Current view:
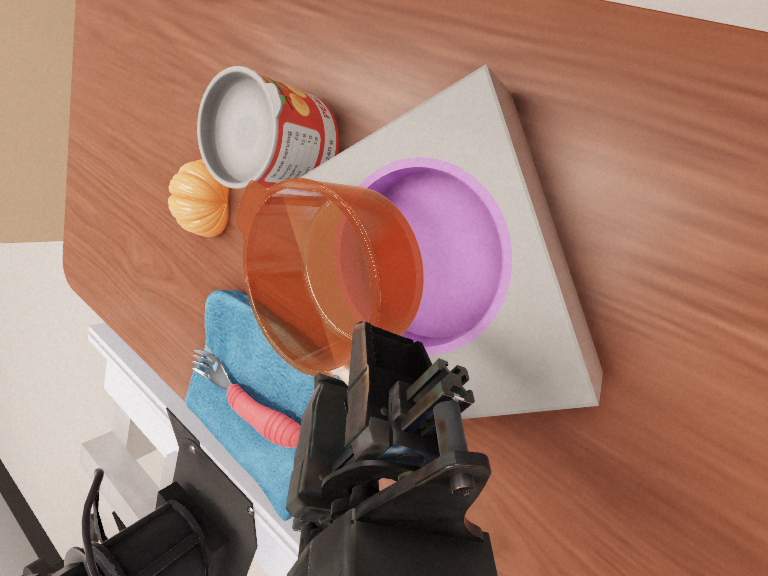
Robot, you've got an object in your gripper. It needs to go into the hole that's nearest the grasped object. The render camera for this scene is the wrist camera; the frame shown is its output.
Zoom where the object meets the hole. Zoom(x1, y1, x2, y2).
zoom(200, 70, 600, 470)
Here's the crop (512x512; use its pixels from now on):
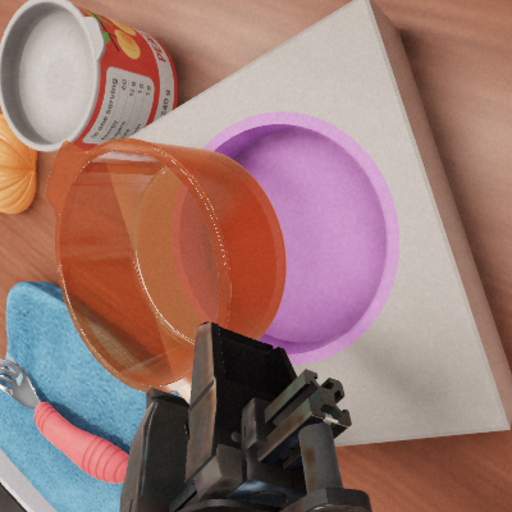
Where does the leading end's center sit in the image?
(202, 255)
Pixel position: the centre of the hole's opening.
(271, 243)
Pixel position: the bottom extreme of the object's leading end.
(222, 353)
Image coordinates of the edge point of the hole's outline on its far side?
(181, 259)
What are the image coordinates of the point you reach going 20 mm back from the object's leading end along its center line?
(166, 263)
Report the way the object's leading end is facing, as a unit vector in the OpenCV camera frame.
[0.62, -0.18, 0.77]
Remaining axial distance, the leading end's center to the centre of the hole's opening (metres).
0.0058 m
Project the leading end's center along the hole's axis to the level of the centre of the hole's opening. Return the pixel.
(210, 253)
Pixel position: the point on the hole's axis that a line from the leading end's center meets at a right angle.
(263, 244)
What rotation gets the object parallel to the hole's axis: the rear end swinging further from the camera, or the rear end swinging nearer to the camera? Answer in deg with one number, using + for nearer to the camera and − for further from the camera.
8
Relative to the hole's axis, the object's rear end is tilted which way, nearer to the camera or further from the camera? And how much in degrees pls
Further, 8°
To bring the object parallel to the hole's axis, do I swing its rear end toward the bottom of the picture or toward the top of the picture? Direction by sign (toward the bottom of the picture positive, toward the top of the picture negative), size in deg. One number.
-1
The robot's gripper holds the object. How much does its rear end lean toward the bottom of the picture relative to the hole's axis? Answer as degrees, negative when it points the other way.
1
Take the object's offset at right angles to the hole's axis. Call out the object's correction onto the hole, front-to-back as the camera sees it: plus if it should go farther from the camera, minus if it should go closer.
-28.1 mm
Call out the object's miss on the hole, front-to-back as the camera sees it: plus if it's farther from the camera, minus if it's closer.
+28.1 mm
